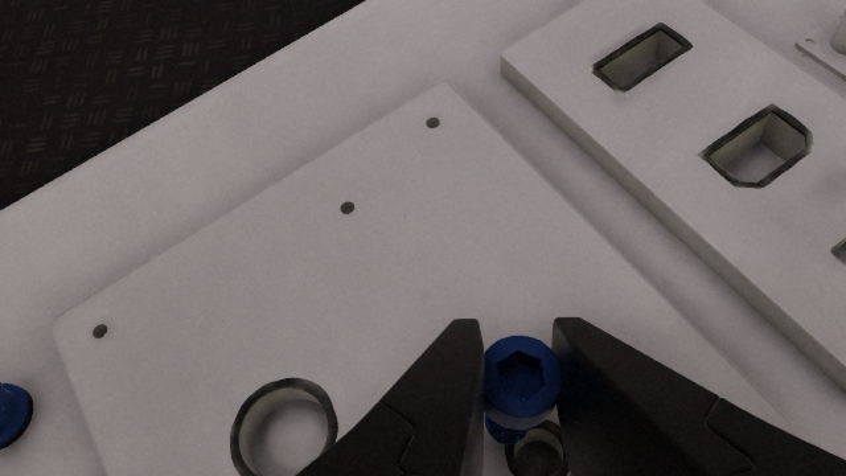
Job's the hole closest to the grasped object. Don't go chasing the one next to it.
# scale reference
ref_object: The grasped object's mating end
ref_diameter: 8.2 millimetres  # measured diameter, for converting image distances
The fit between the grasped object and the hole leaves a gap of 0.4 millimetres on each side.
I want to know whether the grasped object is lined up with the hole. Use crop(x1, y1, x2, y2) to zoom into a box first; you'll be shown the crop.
crop(400, 286, 590, 476)
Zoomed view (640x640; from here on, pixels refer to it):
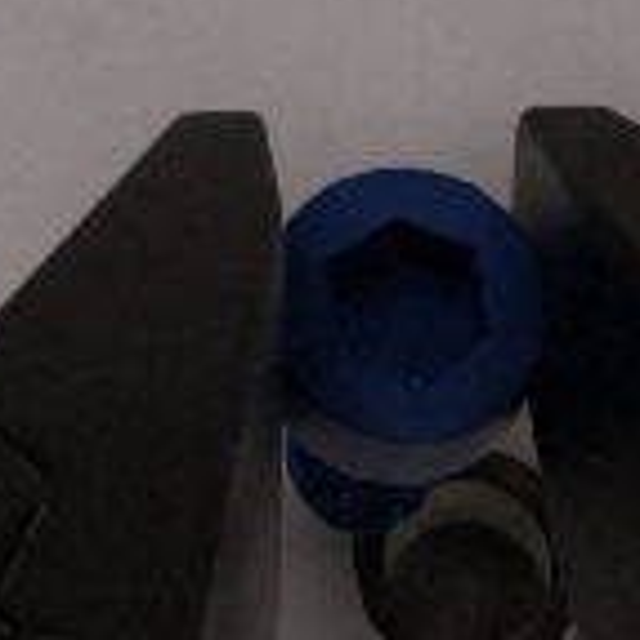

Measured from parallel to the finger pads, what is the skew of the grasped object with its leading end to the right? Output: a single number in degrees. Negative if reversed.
0

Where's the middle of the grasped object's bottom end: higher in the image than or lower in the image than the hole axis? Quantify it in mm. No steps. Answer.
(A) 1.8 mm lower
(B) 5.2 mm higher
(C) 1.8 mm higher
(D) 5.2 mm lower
B

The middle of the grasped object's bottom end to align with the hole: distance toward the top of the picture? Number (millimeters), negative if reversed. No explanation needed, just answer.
-5.2

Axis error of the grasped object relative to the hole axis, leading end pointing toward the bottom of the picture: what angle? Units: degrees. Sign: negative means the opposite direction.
-1

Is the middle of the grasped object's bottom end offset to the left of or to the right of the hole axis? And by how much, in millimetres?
Left, 5.4 mm

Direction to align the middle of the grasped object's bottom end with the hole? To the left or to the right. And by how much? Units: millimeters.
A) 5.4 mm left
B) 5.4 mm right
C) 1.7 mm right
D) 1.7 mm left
B

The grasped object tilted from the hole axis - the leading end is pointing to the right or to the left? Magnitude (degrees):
Left, 6°

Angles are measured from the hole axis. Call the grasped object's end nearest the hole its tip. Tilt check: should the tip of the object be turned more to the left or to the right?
right
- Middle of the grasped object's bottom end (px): (359, 458)
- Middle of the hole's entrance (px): (467, 561)
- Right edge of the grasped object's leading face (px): (435, 457)
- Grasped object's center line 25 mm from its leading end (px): (402, 317)
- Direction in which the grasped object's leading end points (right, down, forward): [0.03, 0.49, 0.87]
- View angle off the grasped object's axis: 15°
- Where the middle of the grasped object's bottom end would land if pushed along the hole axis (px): (361, 469)
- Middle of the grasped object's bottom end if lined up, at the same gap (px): (467, 551)
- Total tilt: 7°
